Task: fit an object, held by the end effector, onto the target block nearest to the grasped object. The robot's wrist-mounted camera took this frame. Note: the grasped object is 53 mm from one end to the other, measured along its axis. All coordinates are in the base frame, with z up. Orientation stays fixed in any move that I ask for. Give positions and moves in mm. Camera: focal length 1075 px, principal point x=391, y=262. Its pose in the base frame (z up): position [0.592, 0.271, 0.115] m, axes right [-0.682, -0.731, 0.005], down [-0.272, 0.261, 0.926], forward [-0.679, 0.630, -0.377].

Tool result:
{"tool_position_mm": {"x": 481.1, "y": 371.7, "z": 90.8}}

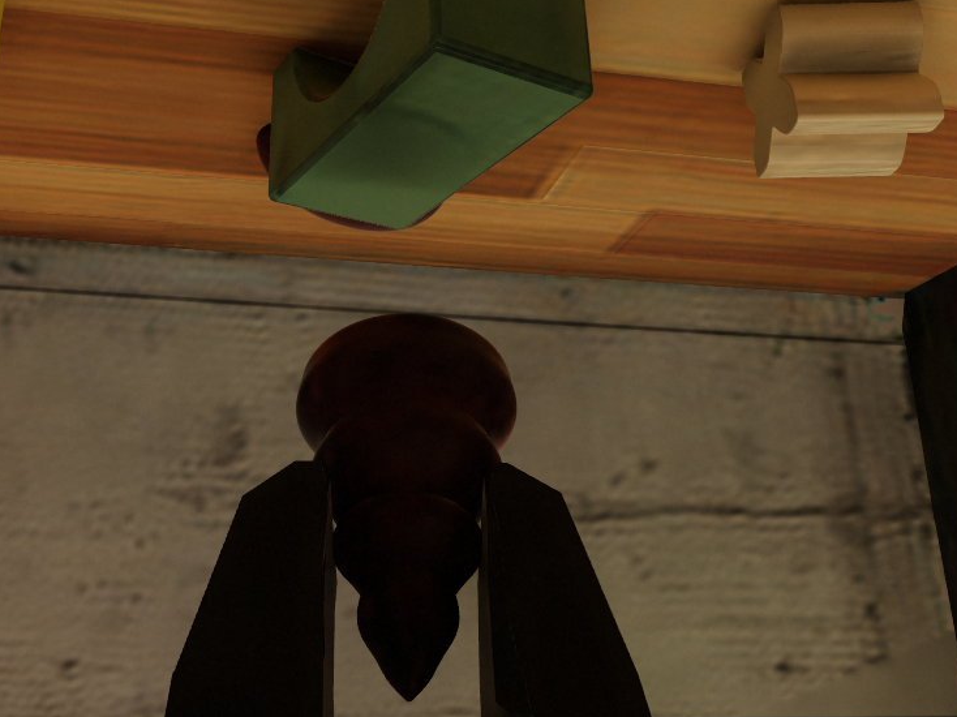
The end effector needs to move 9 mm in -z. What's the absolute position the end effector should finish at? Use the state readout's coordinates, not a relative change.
{"x": 481.1, "y": 371.7, "z": 81.8}
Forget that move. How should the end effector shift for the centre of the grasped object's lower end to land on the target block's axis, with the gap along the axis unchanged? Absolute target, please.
{"x": 479.4, "y": 370.3, "z": 90.8}
